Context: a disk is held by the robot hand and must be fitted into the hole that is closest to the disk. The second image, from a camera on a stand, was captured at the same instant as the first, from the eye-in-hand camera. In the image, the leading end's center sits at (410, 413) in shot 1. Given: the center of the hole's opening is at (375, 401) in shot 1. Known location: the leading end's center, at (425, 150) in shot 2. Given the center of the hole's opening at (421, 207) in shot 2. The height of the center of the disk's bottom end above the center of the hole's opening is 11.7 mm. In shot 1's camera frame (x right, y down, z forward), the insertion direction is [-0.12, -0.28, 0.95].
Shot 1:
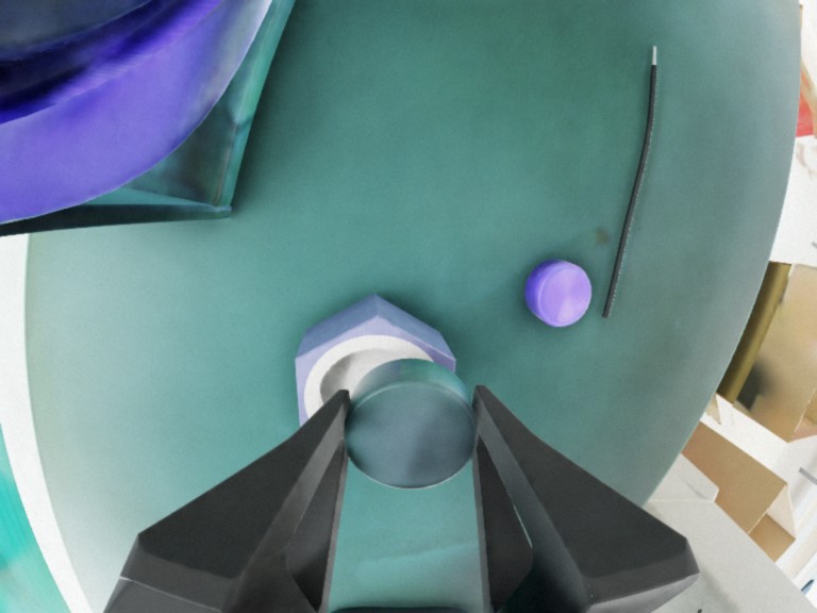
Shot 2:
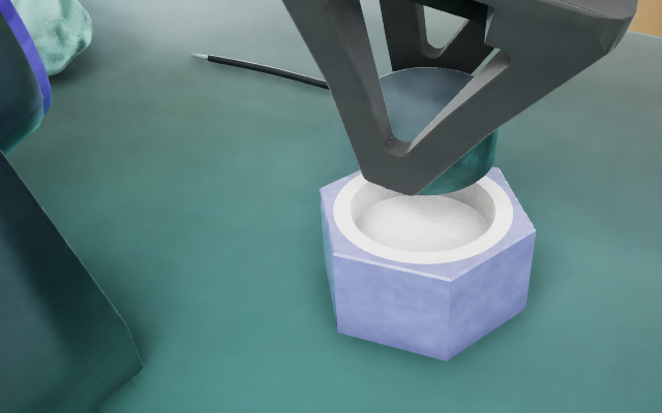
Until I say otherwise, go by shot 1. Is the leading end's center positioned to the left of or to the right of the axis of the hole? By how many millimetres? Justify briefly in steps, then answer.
Leading end at (410, 413), hole at (375, 401)
Gap along the axis ≈ 11.7 mm
Pushed straight in, it lands at (405, 395)
Its miss has a component of 31.1 px to the right
Scale that way ≈ 2.94 px/mm
Offset = 31.1 / 2.94 = 10.6 mm
So: 10.6 mm right
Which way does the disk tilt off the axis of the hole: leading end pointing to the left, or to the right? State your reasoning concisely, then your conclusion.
Leading end at (410, 413)
10 mm back along its center line: (410, 431)
If it were straight, that would be at (414, 431)
The difference has a component of 4.2 px to the left
At about 3.44 px/mm, that's 4.2 / 3.44 = 1.2 mm
Its rear end leans asin(1.2 / 10) = 7° that way, so its leading end points to the right
So: Right
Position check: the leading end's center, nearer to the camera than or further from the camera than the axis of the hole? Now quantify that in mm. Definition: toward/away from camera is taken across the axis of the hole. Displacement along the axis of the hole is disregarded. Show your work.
Shot 1: leading end at (410, 413), hole at (375, 401)
Shot 2: leading end at (425, 150), hole at (421, 207)
Let g be the gap along the axis, d the offset away from shot 1's camera, and s the offset to the right in shot 1
s ≈ 10.6 mm
In shot 1 it looks 4.6 mm out along the axis: 0.5 g + 0.86 d - 0.07 s = 4.6
In shot 2 it looks 15.7 mm out along the axis: 0.82 g - 0.06 d + 0.57 s = 15.7
Solving: g = 11.7 mm, d = -0.6 mm
So: 0.6 mm nearer
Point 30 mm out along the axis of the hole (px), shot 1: (380, 455)
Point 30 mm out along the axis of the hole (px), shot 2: (424, 109)
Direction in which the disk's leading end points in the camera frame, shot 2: [0.09, 0.74, 0.67]
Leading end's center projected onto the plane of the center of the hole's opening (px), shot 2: (424, 185)
